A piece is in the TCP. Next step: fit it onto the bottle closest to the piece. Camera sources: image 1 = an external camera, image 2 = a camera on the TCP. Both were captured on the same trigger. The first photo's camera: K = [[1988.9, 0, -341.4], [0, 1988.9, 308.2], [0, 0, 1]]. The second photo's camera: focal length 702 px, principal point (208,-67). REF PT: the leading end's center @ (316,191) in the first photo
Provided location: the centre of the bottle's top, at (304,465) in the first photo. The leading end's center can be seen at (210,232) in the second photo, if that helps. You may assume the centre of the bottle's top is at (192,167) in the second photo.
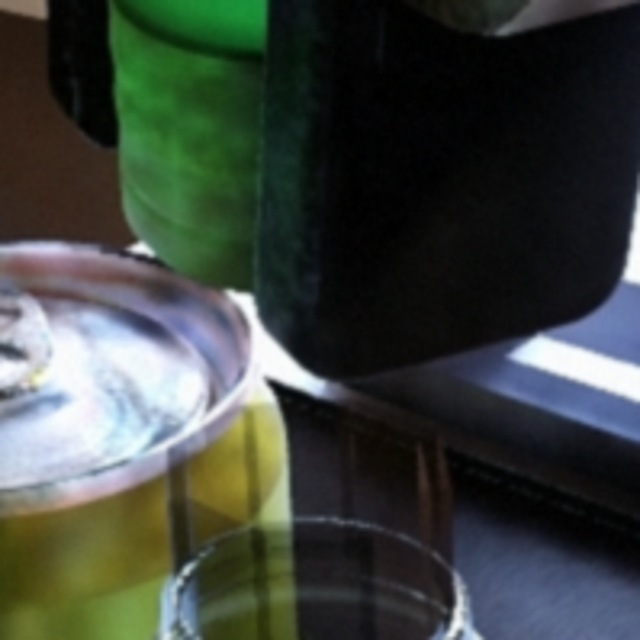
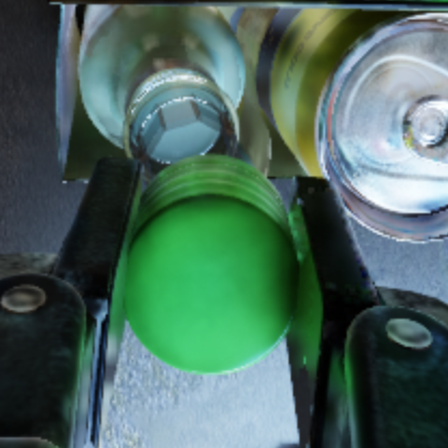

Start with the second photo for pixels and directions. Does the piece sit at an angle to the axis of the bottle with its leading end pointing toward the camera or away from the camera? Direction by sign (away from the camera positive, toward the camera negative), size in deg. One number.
+7
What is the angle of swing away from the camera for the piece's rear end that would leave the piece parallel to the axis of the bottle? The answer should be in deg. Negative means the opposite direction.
+7
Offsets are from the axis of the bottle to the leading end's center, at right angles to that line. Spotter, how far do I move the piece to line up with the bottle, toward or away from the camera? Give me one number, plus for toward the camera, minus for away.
+2 mm
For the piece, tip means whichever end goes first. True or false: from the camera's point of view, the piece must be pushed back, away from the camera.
False
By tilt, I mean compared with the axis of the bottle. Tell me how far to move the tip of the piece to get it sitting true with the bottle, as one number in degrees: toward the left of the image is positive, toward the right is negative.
7°
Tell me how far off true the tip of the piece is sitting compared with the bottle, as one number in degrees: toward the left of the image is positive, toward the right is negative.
-7°
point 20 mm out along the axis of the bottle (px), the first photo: (290,213)
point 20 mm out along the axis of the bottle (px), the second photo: (208,216)
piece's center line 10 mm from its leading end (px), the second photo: (210,260)
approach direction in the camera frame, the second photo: [-0.15, -0.07, 0.99]
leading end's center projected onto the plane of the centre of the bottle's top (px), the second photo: (194,178)
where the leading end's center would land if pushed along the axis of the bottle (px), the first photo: (329,454)
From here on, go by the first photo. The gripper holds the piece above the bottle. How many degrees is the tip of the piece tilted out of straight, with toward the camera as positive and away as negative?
-10°
